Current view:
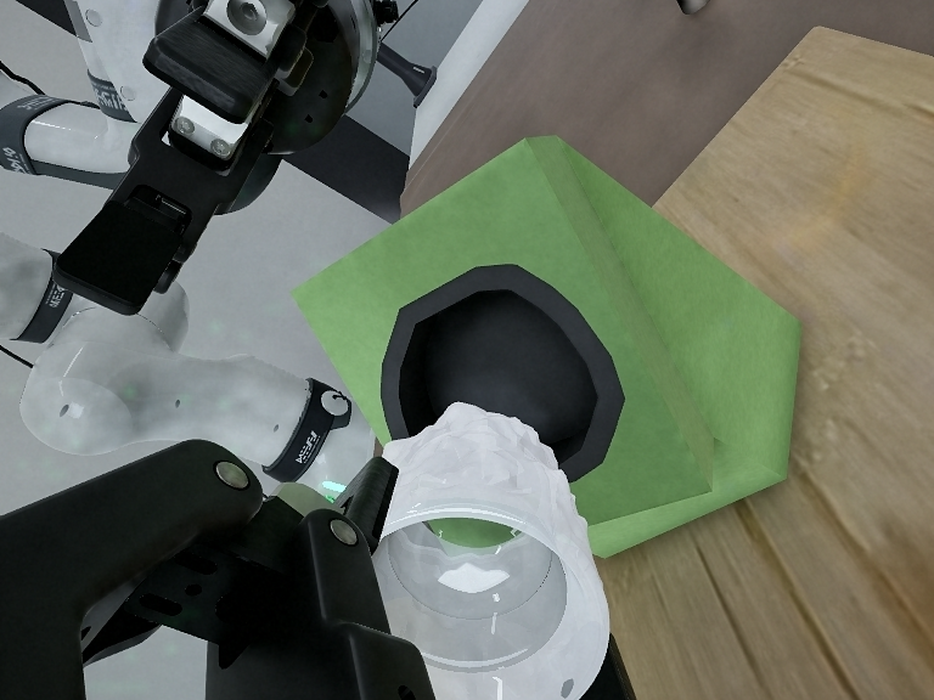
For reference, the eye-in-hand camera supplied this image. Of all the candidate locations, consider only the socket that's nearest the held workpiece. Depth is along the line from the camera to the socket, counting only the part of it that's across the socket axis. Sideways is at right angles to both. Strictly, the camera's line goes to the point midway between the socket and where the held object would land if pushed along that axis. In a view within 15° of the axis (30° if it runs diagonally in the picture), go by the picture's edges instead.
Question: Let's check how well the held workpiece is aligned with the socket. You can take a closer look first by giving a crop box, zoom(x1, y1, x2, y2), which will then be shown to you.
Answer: zoom(230, 170, 750, 690)
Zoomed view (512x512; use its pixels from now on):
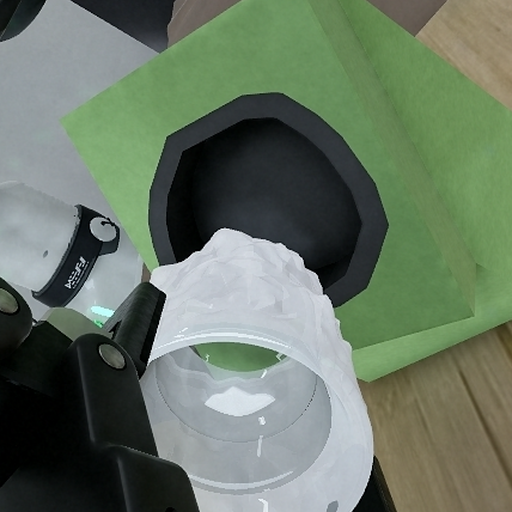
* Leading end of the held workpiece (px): [232, 313]
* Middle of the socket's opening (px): [252, 219]
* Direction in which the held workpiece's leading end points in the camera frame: [0.06, -0.29, 0.95]
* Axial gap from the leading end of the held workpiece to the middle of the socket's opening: 7.8 mm
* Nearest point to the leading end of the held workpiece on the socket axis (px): [243, 230]
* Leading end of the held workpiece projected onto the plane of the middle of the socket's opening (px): [241, 299]
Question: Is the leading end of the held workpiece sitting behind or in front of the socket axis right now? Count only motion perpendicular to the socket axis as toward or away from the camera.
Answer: Behind
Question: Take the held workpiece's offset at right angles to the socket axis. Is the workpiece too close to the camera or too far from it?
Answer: Too far
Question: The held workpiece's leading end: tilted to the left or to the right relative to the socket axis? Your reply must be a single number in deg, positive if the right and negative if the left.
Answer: -13
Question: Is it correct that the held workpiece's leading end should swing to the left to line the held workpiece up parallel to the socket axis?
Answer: No
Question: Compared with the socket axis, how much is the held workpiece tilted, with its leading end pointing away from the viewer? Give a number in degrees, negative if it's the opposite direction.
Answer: +12
